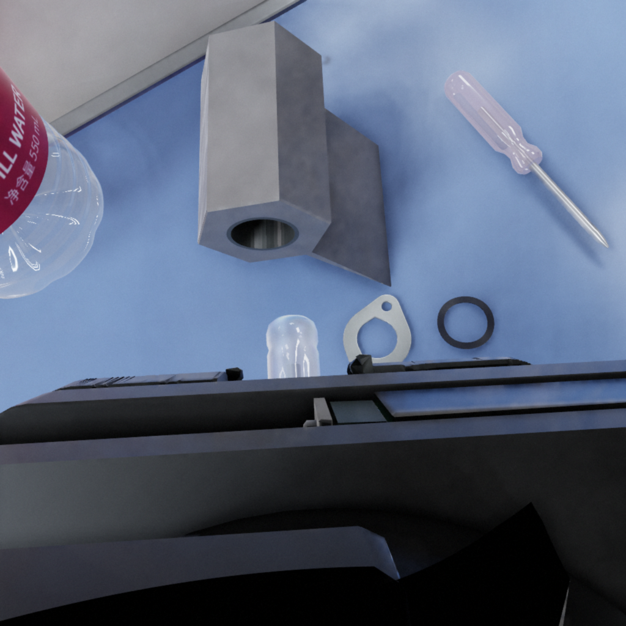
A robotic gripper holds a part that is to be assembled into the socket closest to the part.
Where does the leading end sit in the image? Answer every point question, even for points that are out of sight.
(291, 317)

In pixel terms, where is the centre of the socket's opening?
(262, 234)

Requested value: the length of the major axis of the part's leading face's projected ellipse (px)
41

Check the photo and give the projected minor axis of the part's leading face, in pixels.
14

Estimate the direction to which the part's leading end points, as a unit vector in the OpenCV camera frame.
[-0.06, -0.94, 0.34]

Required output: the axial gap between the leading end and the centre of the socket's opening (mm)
26

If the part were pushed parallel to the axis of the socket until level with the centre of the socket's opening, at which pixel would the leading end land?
(287, 221)

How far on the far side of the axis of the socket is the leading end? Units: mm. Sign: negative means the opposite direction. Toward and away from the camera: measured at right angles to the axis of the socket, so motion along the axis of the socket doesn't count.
-7

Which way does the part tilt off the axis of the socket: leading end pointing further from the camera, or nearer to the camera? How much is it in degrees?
0 degrees

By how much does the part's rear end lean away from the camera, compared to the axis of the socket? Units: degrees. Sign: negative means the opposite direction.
0
